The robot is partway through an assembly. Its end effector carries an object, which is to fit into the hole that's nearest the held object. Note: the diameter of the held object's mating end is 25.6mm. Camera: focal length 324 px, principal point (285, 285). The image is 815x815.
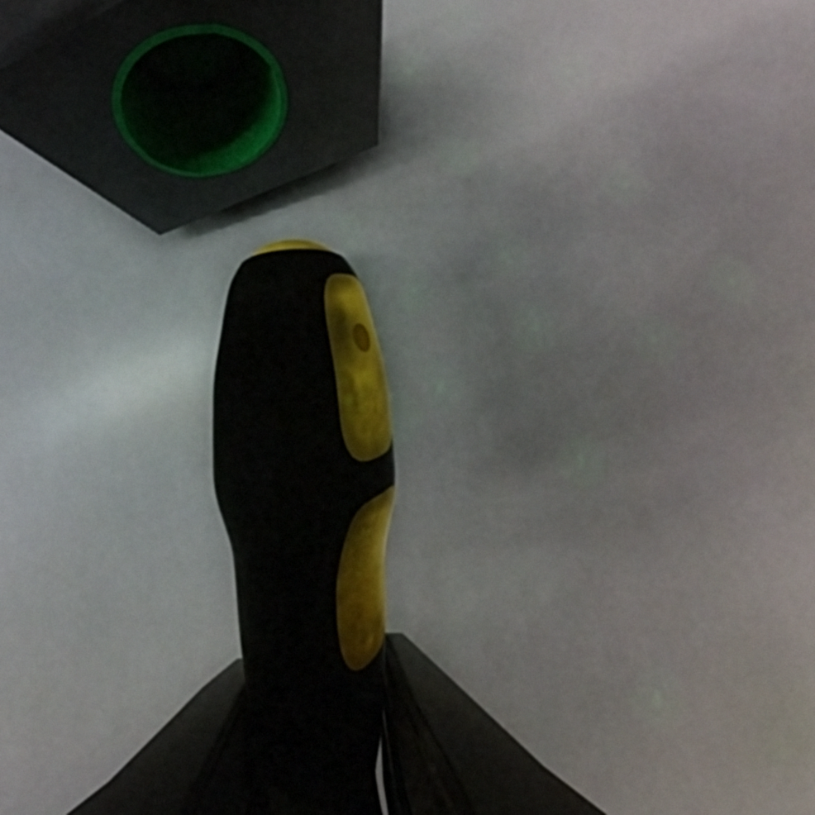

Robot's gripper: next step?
Swing the object's tail end 13° to the right and 11° toward the viewer, pivoting on its leading end. Shift the object 8.0 mm to the left and 3.6 mm toward the viewer. Then guide it straight in.

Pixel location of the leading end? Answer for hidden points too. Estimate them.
(291, 243)

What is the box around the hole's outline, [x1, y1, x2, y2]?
[120, 34, 280, 172]

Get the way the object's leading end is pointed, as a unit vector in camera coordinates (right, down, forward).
[-0.05, -0.99, 0.15]

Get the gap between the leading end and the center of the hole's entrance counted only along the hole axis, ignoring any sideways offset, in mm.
26.4 mm

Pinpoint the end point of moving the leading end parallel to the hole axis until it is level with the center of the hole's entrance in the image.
(253, 122)

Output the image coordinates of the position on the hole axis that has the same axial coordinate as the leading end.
(239, 246)

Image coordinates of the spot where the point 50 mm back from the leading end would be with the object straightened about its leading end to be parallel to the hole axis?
(414, 633)
